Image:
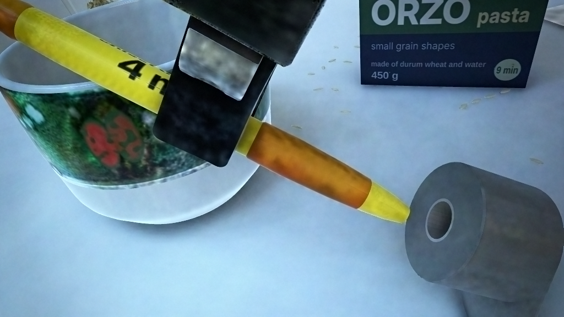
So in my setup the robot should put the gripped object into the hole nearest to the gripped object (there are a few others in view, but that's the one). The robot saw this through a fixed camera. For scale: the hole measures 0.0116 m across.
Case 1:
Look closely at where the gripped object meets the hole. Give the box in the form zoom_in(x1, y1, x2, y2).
zoom_in(310, 140, 470, 300)
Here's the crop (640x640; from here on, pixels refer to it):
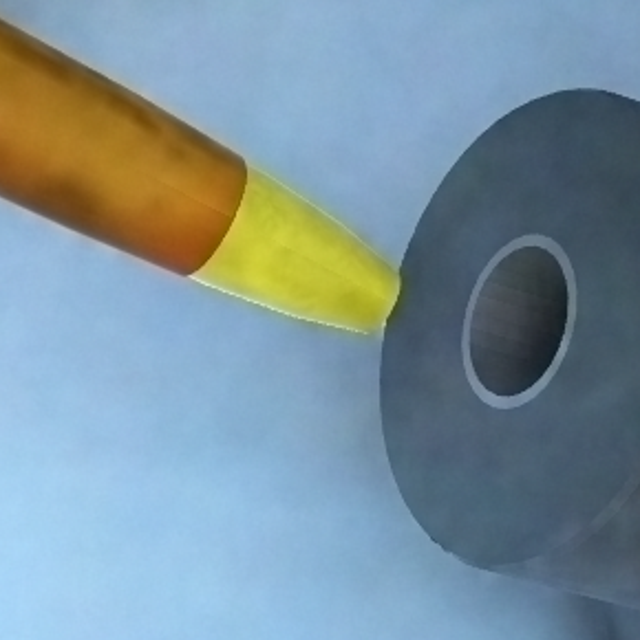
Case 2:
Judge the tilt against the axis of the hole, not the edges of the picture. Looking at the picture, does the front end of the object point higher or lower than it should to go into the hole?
lower
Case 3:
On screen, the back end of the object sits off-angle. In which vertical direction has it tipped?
Up
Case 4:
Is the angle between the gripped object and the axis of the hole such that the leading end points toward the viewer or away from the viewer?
toward
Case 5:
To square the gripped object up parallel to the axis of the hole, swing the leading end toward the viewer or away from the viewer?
away
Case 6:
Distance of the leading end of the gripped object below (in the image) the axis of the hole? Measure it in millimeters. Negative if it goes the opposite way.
1.6
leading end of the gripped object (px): (385, 304)
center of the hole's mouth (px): (516, 320)
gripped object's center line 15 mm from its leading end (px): (209, 216)
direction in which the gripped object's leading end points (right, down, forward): [0.89, 0.45, 0.08]
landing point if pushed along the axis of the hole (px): (505, 339)
